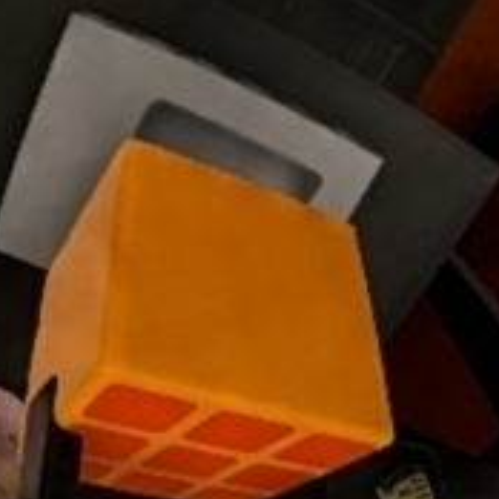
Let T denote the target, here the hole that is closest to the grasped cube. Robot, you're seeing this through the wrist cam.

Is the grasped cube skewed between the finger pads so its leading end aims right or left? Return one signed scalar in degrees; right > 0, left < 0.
5.0
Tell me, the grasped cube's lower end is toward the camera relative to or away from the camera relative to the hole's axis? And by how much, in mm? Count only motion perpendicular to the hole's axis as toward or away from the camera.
Toward, 5.7 mm
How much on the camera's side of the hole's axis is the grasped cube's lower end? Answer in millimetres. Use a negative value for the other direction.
5.7
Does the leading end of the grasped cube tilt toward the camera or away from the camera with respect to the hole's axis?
Toward
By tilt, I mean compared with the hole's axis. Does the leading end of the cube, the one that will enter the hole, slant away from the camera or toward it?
toward
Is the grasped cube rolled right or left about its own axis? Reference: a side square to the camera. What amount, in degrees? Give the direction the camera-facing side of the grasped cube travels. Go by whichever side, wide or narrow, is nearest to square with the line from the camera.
Right, 21.2°
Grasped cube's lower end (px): (190, 246)
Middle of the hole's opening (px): (196, 210)
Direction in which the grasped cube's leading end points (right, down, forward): [0.06, -0.86, 0.50]
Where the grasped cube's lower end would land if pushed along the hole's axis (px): (195, 193)
